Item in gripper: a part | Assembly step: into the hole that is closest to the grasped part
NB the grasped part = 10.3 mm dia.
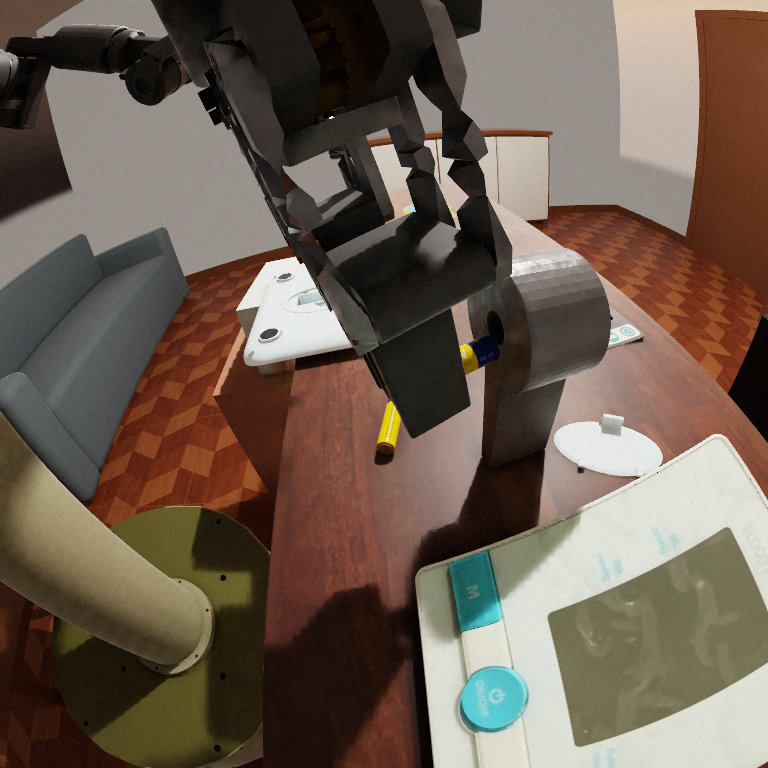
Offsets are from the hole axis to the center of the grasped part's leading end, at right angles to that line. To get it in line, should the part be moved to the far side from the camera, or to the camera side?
To the far side from the camera, 2.6 mm.
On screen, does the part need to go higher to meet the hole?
Yes
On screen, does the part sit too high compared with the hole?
No
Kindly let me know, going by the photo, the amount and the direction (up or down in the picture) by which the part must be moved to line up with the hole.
Up, 6.4 mm
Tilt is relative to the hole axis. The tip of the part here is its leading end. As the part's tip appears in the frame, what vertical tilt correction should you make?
Tip tilted down
